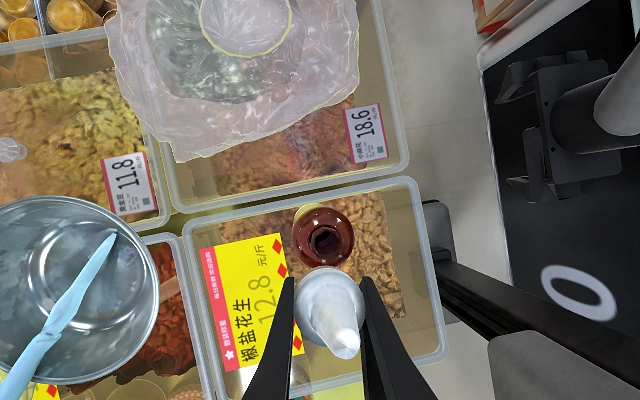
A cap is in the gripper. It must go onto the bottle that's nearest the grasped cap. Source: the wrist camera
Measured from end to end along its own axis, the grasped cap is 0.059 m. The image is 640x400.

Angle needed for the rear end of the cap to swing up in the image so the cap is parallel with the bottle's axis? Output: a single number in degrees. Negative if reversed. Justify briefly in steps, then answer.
Leading end at (325, 298)
50 mm back along its center line: (342, 336)
If it were straight, that would be at (340, 357)
The difference has a component of 20.9 px up in the image
At about 3.64 px/mm, that's 20.9 / 3.64 = 5.7 mm
Its rear end leans asin(5.7 / 50) = 7° that way, so its leading end points down in the image
Final answer: -7
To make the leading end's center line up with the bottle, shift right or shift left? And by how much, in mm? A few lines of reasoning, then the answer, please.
Leading end at (325, 298), bottle at (327, 245)
Gap along the axis ≈ 84.2 mm
Pushed straight on, it lands at (314, 258)
Its miss has a component of 12.9 px left
Scale that way ≈ 1.44 px/mm
Offset = 12.9 / 1.44 = 9.0 mm
Final answer: Right, 9.0 mm
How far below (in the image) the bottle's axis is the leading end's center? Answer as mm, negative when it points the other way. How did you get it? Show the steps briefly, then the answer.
Leading end at (325, 298), bottle at (327, 245)
Gap along the axis ≈ 84.2 mm
Pushed straight on, it lands at (314, 258)
Its miss has a component of 13.7 px down in the image
Scale that way ≈ 1.44 px/mm
Offset = 13.7 / 1.44 = 9.5 mm
Final answer: 9.5
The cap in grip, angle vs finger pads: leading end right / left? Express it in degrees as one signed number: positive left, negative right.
1
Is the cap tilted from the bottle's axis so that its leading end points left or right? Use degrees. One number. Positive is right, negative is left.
-1
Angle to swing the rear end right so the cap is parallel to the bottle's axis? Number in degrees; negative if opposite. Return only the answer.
-1
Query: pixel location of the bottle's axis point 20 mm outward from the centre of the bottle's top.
(330, 250)
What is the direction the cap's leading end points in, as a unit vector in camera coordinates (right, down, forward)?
[-0.08, 0.10, 0.99]
